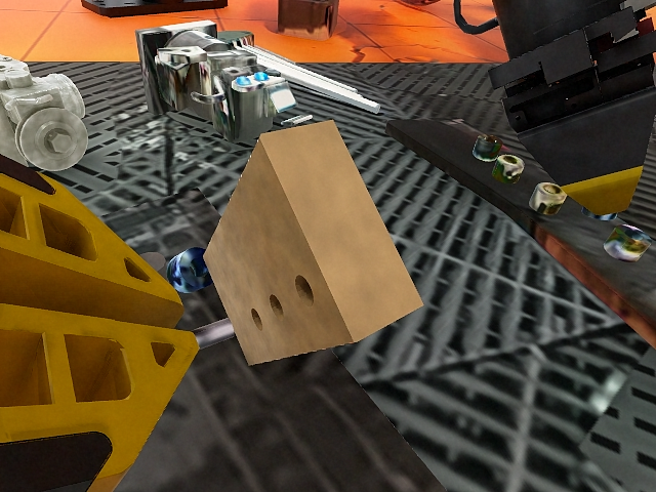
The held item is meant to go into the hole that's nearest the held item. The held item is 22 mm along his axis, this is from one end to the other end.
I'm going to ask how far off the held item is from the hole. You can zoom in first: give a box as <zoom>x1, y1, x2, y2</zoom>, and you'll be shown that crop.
<zoom>170, 250, 320, 400</zoom>
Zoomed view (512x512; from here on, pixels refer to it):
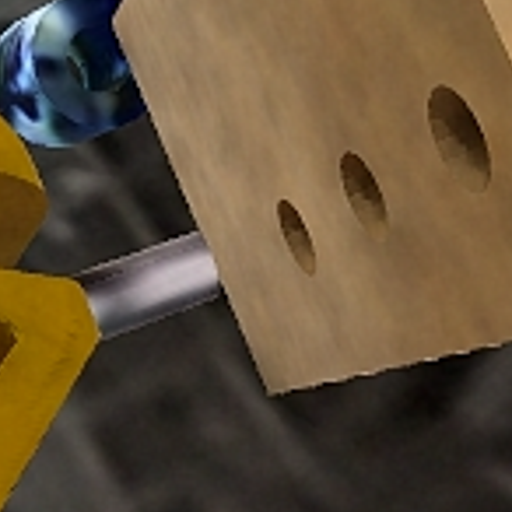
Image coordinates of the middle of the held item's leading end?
(206, 264)
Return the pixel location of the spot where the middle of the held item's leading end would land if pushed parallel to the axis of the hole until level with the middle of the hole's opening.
(373, 190)
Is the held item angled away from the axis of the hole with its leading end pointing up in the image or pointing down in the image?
down
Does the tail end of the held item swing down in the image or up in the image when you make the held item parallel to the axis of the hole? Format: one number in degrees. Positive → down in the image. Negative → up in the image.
4
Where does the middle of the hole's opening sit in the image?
(364, 196)
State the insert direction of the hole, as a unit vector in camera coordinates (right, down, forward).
[0.81, -0.31, 0.49]
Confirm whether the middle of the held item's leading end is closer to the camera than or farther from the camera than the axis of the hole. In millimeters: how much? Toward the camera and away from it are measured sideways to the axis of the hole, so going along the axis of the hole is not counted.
closer, 3 mm
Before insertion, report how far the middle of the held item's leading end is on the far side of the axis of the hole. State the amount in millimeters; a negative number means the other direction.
-3
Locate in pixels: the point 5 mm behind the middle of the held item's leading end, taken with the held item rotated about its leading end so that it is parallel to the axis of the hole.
(141, 293)
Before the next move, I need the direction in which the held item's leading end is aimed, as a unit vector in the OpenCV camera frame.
[0.85, -0.25, 0.47]
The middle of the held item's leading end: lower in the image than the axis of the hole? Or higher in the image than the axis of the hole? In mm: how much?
0 mm
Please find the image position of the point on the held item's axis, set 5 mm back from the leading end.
(139, 288)
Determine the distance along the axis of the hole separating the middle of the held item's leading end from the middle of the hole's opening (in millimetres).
14 mm
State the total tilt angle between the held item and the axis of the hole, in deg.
4°
